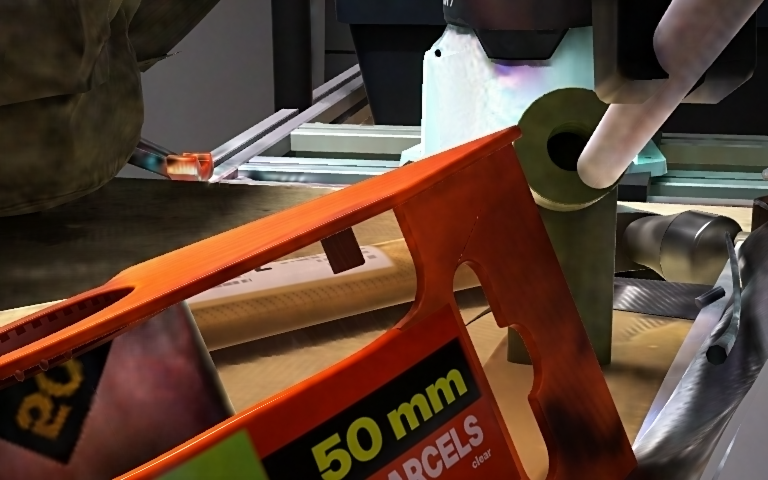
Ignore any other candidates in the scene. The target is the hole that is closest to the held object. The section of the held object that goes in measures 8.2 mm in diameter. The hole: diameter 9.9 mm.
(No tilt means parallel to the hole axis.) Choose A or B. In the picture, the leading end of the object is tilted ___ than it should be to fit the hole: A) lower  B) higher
A
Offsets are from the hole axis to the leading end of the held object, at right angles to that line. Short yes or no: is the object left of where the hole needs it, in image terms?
No
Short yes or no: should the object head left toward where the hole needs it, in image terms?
Yes
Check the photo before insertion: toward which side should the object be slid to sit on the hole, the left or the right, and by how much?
The left, 4 mm
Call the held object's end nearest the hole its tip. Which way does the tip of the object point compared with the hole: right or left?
Left
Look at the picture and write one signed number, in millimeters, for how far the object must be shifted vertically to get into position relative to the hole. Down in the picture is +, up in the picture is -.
-5 mm
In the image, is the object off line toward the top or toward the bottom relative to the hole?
Toward the bottom
